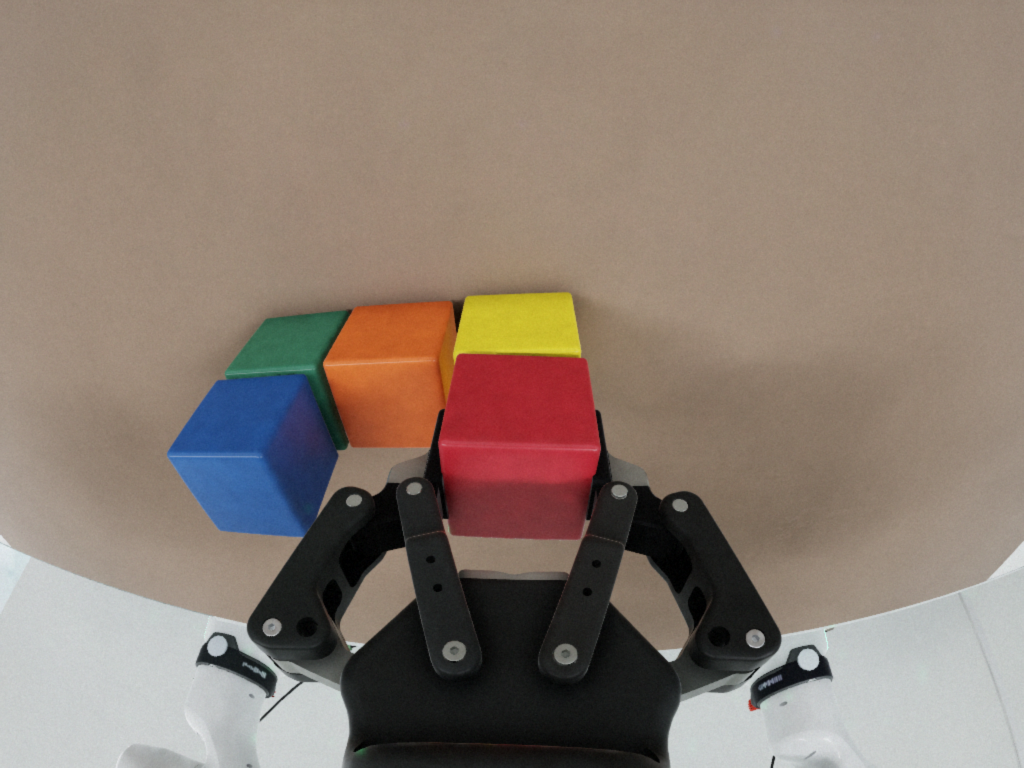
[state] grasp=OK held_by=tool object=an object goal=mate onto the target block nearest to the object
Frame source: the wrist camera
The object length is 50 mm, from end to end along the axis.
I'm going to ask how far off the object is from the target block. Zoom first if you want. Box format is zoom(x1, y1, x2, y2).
zoom(410, 280, 650, 520)
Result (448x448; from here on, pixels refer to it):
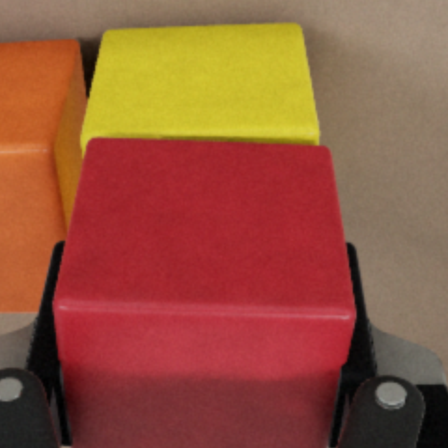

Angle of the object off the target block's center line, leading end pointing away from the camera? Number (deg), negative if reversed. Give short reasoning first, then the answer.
If it were straight, the object would be seen about 40° from end-on
It's seen about 40° from end-on
Its tail end leans 40 - 40 = 0°
Answer: 0

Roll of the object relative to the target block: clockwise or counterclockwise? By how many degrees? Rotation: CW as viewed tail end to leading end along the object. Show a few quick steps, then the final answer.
Across its leading end, its midline runs from (92, 227) to (318, 235)
Matched to the target block, that would run from (93, 233) to (319, 228)
So it's rolled about 4° clockwise
Answer: Clockwise, 4 degrees

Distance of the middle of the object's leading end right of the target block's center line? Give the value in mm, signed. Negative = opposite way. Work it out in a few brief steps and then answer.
Leading end at (205, 231), target block at (204, 227)
Gap along the axis ≈ 1.8 mm
Pushed straight on, it lands at (205, 226)
Its miss has a component of 1.4 px right
Scale that way ≈ 4.56 px/mm
Offset = 1.4 / 4.56 = 0.3 mm
Answer: 0.3

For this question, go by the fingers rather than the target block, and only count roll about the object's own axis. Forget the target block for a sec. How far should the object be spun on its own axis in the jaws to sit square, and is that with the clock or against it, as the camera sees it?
2 degrees against the clock

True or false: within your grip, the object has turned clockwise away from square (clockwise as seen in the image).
True

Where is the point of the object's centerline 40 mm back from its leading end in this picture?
(201, 368)

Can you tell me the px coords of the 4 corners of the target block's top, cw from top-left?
(78, 137), (320, 129), (313, 304), (105, 309)

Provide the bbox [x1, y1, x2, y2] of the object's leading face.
[87, 132, 331, 315]

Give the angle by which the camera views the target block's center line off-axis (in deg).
39 degrees

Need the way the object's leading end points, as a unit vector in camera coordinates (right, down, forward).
[0.03, -0.60, 0.80]

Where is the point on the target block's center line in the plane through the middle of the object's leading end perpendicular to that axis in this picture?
(204, 232)
